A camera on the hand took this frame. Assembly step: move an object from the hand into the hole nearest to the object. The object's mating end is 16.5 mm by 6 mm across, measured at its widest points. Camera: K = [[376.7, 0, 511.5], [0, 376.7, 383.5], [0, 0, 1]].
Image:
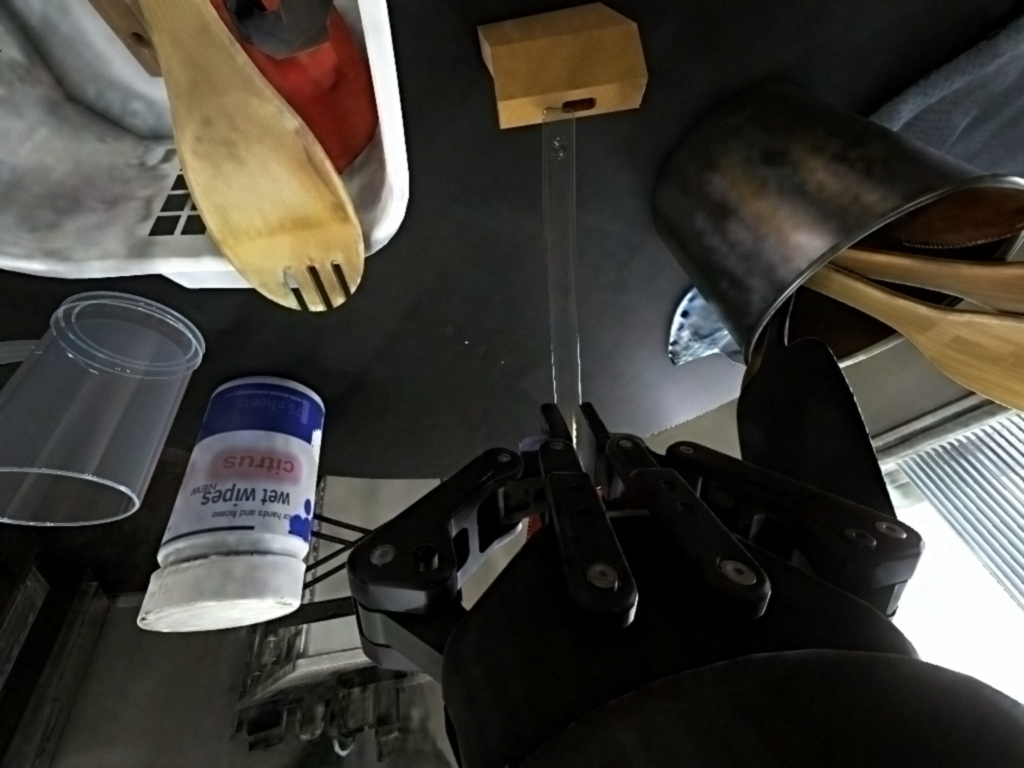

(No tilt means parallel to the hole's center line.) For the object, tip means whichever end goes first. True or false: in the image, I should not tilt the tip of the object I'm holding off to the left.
False
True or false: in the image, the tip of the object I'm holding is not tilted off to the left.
True
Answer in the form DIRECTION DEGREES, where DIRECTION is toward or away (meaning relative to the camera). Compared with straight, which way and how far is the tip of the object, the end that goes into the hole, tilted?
toward 2.3
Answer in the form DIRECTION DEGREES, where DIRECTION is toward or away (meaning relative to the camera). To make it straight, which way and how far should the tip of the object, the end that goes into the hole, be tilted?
away 2.3
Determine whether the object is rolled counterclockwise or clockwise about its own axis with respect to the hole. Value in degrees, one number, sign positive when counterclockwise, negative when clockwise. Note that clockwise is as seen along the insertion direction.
-7.4
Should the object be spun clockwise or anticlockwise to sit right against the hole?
anticlockwise
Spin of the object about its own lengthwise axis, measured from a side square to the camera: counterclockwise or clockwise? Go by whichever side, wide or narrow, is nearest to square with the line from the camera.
Clockwise
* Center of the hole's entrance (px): [578, 105]
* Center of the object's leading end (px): [558, 110]
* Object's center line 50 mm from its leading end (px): [560, 207]
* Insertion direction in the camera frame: [-0.12, -0.98, 0.18]
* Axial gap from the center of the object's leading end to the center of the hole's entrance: 1.5 mm
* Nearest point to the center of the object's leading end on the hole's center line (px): [579, 108]
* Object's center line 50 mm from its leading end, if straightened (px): [573, 201]
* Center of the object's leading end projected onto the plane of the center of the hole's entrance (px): [558, 108]
